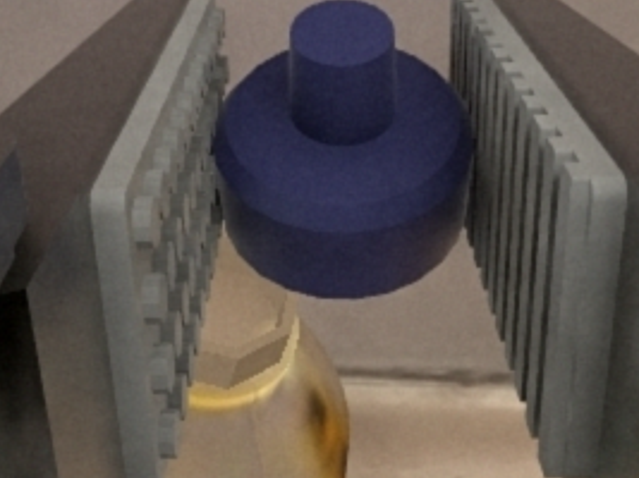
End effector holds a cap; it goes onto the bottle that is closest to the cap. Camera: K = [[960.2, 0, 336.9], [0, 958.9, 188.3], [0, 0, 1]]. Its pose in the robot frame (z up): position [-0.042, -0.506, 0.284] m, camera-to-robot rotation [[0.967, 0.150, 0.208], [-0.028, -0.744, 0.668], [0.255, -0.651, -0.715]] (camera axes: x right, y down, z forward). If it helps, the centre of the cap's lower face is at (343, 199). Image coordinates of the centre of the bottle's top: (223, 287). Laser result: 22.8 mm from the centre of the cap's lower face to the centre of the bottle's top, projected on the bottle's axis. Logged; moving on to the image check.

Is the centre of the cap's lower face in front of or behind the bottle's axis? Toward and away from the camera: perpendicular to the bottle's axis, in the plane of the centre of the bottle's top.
In front
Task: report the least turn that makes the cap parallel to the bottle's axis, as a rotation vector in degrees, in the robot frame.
[0, 15, 0]
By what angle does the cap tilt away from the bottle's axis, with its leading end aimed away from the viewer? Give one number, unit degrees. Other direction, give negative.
4
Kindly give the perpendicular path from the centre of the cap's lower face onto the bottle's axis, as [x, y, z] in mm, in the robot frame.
[-8.7, 3.7, 0.0]
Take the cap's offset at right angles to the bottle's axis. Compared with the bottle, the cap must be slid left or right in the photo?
Left
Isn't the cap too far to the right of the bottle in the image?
Yes
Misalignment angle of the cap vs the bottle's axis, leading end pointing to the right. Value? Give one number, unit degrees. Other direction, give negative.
15
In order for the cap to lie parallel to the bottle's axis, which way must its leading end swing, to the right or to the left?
Left
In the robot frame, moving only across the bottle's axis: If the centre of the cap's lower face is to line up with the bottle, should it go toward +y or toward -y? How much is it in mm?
+y, 3.7 mm
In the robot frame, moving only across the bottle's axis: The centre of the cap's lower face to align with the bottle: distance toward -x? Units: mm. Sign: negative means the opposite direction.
8.7
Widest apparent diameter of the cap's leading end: 244 px
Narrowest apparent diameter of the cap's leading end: 185 px
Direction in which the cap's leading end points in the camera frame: [0.01, 0.66, 0.75]
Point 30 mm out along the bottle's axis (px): (275, 110)
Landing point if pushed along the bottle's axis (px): (294, 322)
